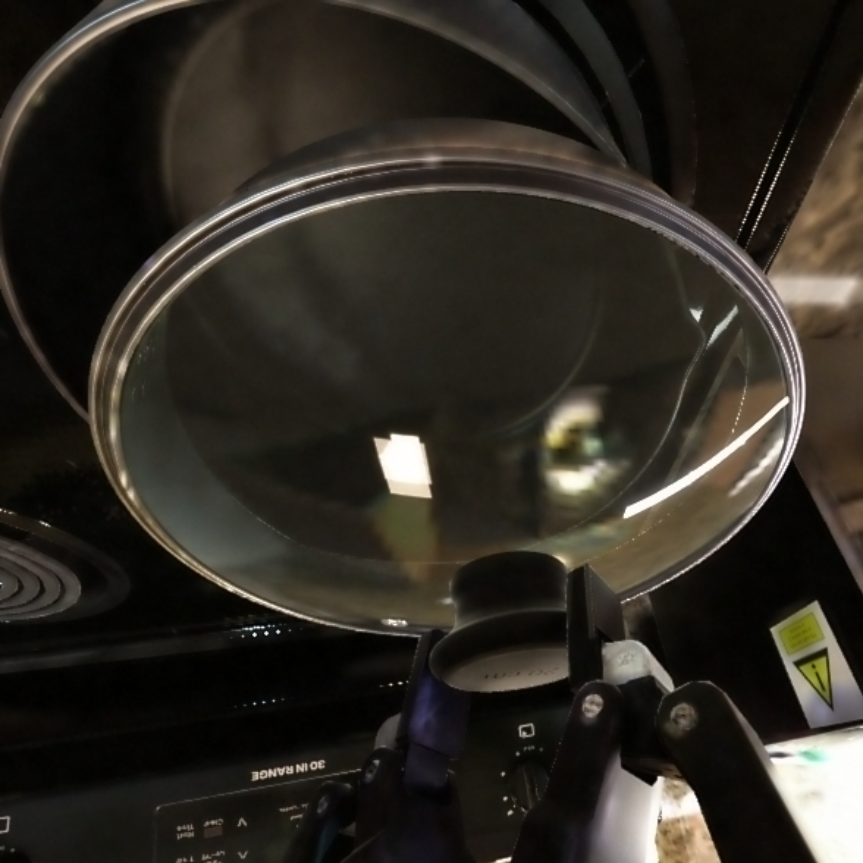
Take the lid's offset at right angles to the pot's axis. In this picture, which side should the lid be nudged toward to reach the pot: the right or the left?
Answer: It should be nudged toward the left.

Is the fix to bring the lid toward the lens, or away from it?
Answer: Toward the lens, 7.5 mm.

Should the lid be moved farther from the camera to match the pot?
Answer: No
